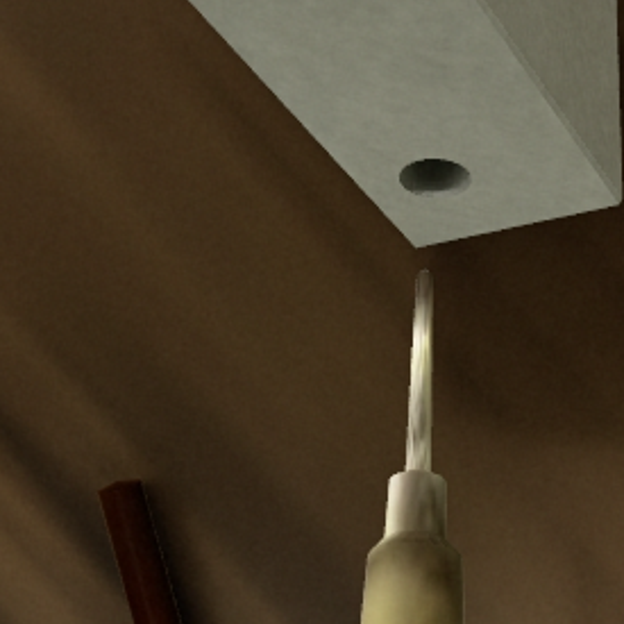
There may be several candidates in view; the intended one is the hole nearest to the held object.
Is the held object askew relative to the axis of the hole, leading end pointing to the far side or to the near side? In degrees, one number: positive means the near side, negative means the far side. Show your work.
If it were straight, the held object would be seen about 61° from end-on
It's seen about 62° from end-on
Its rear end leans 62 - 61 = 1° to the far side, so its leading end points to the near side
Final answer: 1
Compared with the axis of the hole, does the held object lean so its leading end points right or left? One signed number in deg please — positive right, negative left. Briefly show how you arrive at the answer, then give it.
Leading end at (425, 268)
20 mm back along its center line: (417, 527)
If it were straight, that would be at (418, 525)
The difference has a component of 1.6 px left
At about 14.72 px/mm, that's 1.6 / 14.72 = 0.1 mm
Its rear end leans asin(0.1 / 20) = 0° that way
Final answer: 0
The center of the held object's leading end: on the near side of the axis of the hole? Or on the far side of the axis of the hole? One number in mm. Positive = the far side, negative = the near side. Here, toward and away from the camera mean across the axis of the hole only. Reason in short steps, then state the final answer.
Leading end at (425, 268), hole at (435, 178)
Gap along the axis ≈ 8.9 mm
Pushed straight in, it lands at (427, 164)
Its miss has a component of 13.7 px to the near side
Scale that way ≈ 7.09 px/mm
Offset = 13.7 / 7.09 = 1.9 mm
Final answer: -1.9
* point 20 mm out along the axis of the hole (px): (430, 418)
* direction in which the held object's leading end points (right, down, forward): [0.04, -0.90, 0.43]
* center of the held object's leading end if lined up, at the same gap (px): (433, 281)
